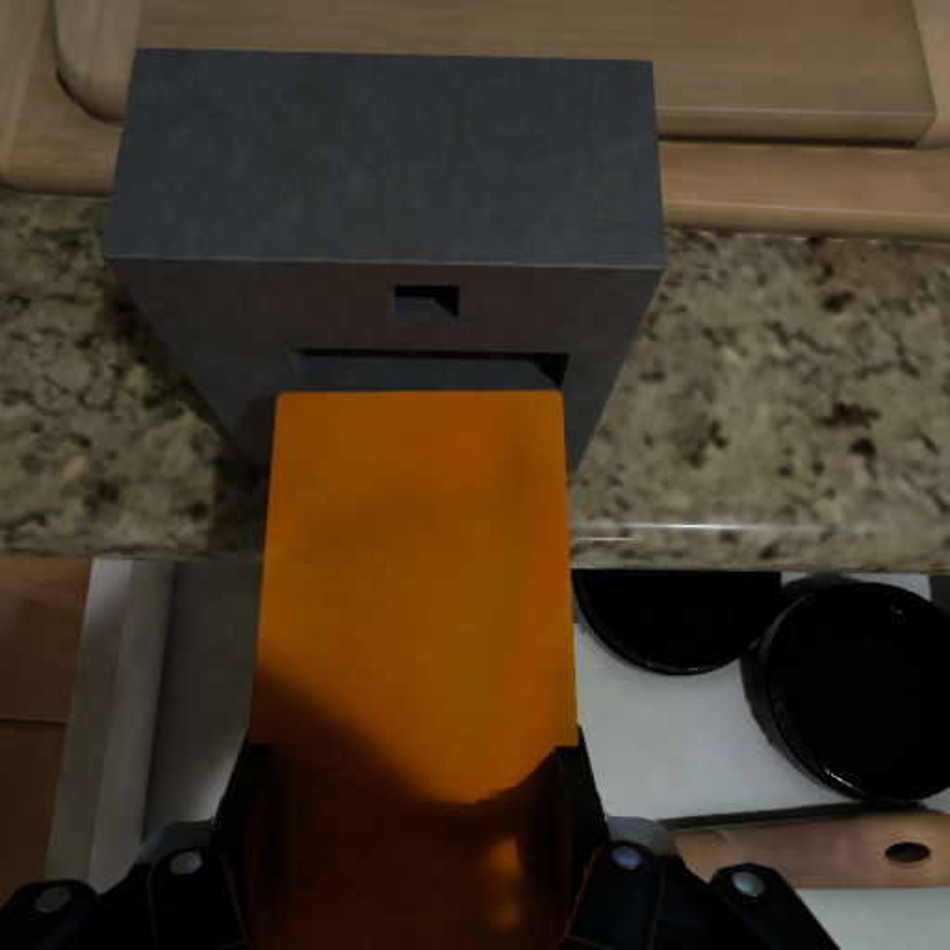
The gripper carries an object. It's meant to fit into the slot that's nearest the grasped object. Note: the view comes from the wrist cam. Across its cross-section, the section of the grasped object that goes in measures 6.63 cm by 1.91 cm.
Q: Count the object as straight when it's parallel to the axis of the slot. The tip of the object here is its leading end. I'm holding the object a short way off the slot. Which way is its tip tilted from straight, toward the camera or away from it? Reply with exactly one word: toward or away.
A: toward

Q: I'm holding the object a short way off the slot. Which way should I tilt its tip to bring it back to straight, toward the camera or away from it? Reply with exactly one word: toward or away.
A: away

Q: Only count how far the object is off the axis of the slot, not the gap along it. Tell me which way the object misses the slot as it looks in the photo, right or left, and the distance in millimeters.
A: Left, 2 millimeters

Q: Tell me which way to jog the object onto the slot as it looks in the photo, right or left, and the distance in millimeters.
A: Right, 2 millimeters

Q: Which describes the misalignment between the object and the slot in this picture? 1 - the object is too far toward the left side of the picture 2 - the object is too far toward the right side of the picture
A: 1

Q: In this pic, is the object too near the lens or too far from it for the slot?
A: Too near

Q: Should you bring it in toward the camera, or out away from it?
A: Out away from it

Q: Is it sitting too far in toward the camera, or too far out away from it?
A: Too far in toward the camera
